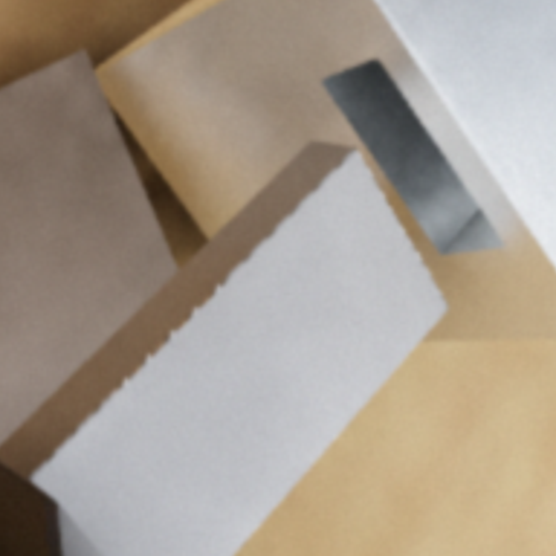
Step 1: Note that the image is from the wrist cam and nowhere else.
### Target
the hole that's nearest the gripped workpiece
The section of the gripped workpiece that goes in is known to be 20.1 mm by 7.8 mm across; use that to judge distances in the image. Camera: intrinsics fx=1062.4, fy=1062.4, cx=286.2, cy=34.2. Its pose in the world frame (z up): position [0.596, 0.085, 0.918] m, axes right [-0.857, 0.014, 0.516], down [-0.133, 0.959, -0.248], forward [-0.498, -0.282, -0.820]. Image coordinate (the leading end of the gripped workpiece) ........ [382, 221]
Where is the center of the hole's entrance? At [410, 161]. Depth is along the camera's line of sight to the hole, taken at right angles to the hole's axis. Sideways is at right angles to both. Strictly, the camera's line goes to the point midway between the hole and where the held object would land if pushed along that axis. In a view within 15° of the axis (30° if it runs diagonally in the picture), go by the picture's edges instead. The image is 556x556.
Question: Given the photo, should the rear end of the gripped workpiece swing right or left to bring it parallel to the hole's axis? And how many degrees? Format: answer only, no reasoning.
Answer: 0 degrees
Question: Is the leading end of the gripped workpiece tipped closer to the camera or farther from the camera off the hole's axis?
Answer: closer
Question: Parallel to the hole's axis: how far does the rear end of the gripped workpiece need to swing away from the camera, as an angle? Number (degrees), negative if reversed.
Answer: -9
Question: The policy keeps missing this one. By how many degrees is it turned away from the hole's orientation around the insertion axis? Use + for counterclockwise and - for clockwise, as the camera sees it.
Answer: -12°
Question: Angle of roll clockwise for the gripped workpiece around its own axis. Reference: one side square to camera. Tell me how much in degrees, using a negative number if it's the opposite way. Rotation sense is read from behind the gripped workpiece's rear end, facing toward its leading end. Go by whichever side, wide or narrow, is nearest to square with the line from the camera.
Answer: 32
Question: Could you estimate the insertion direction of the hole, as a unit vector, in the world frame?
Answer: [-0.76, -0.65, 0.00]
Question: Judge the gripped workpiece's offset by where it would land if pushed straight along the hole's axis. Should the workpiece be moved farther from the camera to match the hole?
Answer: No
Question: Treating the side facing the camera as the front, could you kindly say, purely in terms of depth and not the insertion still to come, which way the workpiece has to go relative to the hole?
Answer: Toward the front
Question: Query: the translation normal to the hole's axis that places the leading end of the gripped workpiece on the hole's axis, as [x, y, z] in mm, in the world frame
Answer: [2.2, -2.6, 3.1]
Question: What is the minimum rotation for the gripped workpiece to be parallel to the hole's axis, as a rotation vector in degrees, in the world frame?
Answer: [6, -7, -3]
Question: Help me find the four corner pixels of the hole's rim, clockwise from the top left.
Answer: [319, 80], [377, 57], [506, 247], [440, 255]
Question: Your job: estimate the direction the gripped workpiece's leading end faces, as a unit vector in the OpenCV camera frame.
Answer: [0.68, -0.59, 0.43]
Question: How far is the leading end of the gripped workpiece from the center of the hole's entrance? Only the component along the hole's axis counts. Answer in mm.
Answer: 4.7 mm
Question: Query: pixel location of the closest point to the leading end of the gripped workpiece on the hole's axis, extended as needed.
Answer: [382, 190]
